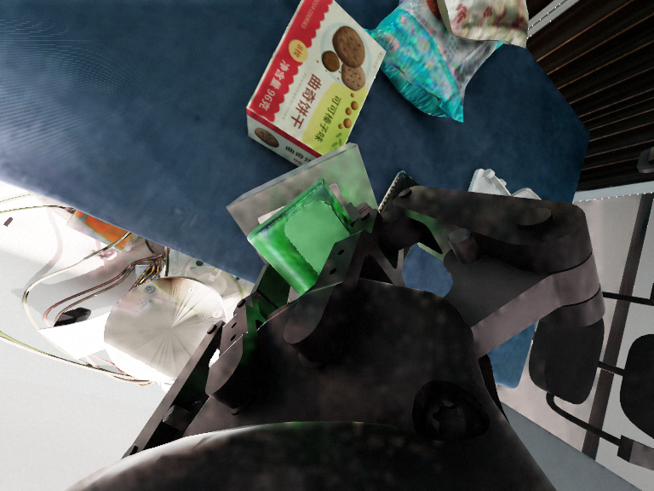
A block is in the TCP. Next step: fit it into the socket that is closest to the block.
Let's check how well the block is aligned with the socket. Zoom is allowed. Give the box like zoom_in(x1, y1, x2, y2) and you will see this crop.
zoom_in(140, 130, 380, 370)
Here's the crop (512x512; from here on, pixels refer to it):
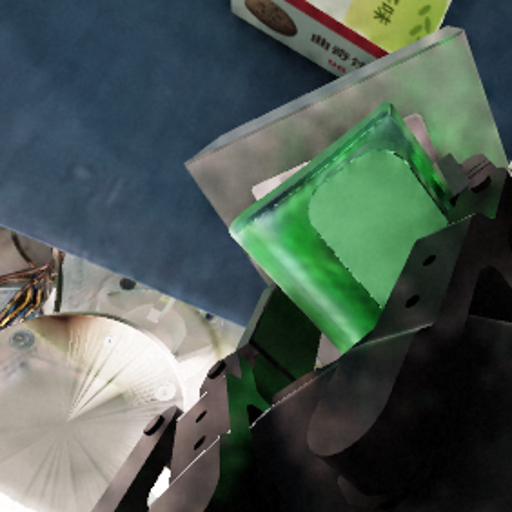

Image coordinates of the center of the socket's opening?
x=375, y=235

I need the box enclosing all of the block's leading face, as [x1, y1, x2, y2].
[241, 98, 502, 350]

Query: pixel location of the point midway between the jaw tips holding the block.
x=374, y=247

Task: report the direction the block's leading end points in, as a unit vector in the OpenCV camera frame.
[-0.01, -0.36, 0.93]

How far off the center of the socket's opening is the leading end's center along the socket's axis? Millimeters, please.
13 mm

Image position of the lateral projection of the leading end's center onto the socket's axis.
x=374, y=251

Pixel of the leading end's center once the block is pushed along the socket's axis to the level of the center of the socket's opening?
x=375, y=222

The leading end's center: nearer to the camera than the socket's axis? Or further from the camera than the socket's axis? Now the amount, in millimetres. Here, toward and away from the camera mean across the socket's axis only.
nearer, 5 mm

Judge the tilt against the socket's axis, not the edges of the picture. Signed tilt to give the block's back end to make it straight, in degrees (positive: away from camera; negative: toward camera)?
+6.7°

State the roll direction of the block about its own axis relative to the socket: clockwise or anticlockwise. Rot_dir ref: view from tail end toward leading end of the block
anticlockwise

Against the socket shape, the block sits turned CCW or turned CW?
CCW

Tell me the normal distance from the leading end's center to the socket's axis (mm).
5 mm
